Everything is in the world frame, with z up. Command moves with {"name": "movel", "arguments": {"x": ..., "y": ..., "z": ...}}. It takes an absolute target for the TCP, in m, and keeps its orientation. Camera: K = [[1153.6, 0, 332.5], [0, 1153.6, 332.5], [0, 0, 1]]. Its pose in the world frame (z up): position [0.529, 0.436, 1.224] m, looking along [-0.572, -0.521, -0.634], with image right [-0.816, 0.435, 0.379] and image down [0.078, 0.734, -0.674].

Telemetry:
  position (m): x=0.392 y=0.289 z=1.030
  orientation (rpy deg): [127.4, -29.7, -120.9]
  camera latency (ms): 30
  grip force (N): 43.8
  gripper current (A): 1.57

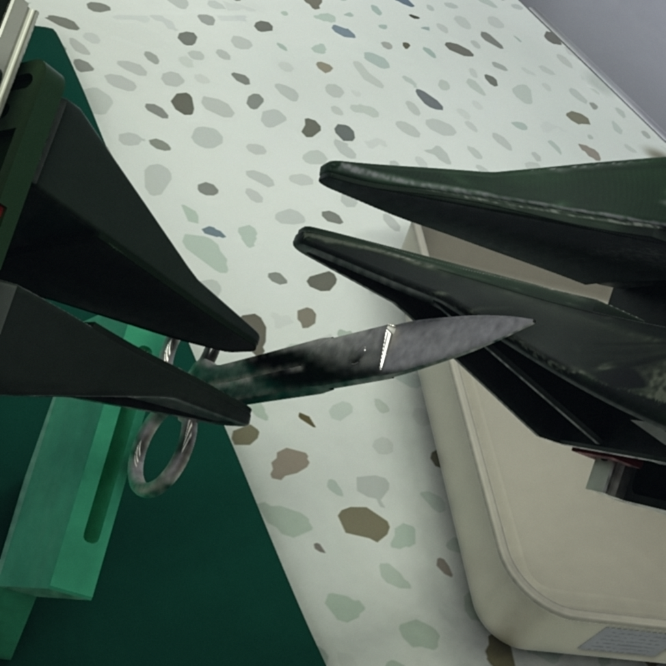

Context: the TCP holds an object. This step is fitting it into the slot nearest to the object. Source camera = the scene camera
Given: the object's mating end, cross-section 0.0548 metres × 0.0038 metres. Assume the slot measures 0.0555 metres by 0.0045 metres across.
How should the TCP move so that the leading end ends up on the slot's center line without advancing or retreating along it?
{"name": "movel", "arguments": {"x": 0.400, "y": 0.297, "z": 1.025}}
